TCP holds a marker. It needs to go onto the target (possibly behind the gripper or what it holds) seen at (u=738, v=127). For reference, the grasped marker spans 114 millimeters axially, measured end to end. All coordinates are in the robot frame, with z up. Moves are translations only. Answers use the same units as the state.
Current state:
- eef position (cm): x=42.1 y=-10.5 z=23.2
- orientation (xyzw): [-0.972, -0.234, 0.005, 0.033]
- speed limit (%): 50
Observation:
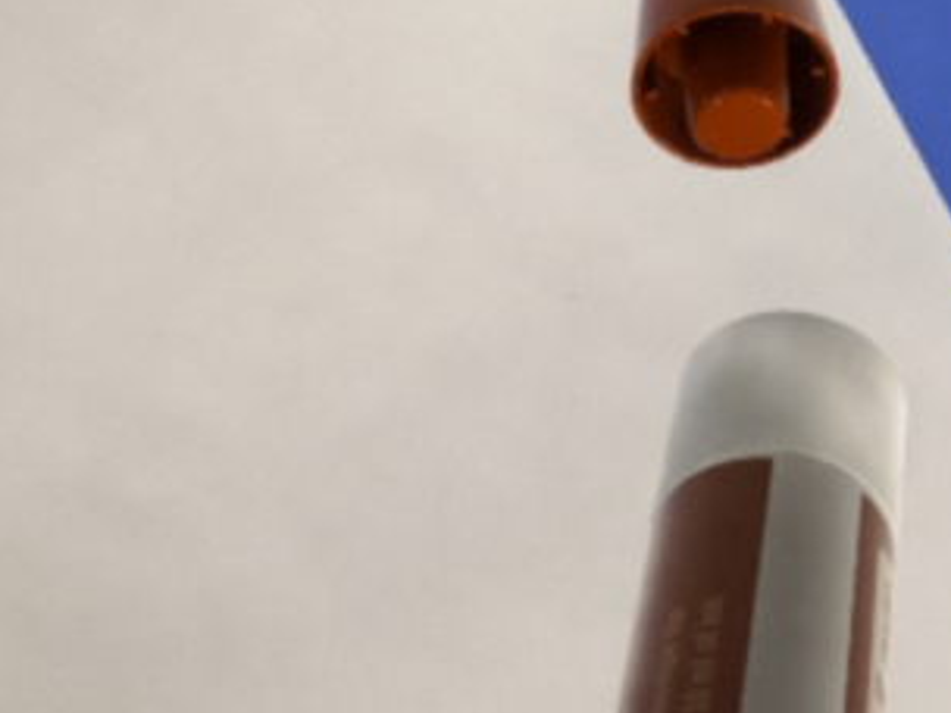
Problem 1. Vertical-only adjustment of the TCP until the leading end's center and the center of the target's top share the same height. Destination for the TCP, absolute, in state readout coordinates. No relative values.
x=42.1 y=-10.5 z=19.6
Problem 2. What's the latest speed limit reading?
50%
